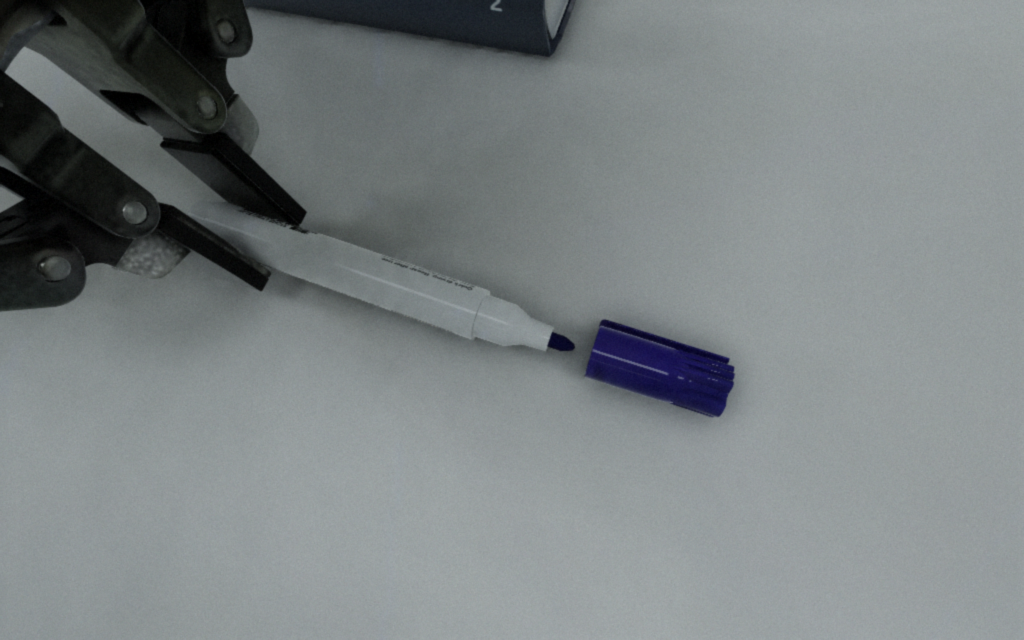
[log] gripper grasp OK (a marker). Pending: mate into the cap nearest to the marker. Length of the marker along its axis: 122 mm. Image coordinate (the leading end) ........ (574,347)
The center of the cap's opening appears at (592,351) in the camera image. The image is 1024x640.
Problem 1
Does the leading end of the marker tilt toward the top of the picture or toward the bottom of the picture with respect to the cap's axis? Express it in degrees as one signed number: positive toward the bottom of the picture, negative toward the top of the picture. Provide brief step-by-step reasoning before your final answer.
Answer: Leading end at (574,347)
50 mm back along its center line: (412,291)
If it were straight, that would be at (416,297)
The difference has a component of 4.9 px toward the top of the picture
At about 3.35 px/mm, that's 4.9 / 3.35 = 1.5 mm
Its back end leans asin(1.5 / 50) = 2° that way, so its leading end points toward the bottom of the picture
So: 2

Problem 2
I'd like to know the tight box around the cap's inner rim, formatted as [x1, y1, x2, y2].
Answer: [585, 329, 598, 372]

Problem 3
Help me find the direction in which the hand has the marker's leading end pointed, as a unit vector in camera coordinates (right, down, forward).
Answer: [0.94, 0.32, -0.12]

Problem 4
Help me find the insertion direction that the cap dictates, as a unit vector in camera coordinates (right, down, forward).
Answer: [0.94, 0.29, -0.20]

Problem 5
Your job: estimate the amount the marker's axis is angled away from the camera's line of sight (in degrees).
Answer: 89

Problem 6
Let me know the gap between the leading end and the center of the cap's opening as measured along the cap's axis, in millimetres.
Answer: 4.7

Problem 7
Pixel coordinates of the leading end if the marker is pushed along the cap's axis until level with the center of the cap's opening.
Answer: (591,353)
